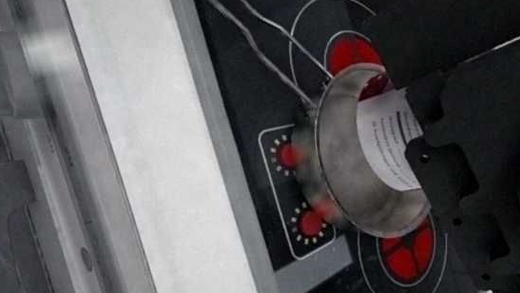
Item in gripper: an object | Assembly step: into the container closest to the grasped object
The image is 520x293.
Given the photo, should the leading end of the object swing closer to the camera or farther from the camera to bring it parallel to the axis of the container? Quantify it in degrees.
1 degree farther

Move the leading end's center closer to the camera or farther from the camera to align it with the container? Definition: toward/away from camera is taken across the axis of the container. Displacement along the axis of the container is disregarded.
farther

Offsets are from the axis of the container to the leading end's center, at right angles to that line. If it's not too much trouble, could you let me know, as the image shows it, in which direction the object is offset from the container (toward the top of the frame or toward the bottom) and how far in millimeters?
Toward the top of the frame, 7.0 mm

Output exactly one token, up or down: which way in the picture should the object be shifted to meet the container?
down

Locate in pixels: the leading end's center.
[400, 130]

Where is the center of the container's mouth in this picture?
[388, 147]

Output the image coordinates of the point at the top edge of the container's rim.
[366, 66]

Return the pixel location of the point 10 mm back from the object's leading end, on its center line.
[415, 127]

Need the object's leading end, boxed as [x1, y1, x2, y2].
[355, 72, 434, 191]

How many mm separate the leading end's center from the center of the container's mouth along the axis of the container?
15.3 mm

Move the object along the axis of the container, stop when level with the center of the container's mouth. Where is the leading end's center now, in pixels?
[379, 136]

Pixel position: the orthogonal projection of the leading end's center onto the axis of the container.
[408, 142]

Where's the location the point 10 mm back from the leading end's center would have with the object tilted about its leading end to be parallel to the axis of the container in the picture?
[414, 126]

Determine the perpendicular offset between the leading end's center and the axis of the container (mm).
8.4
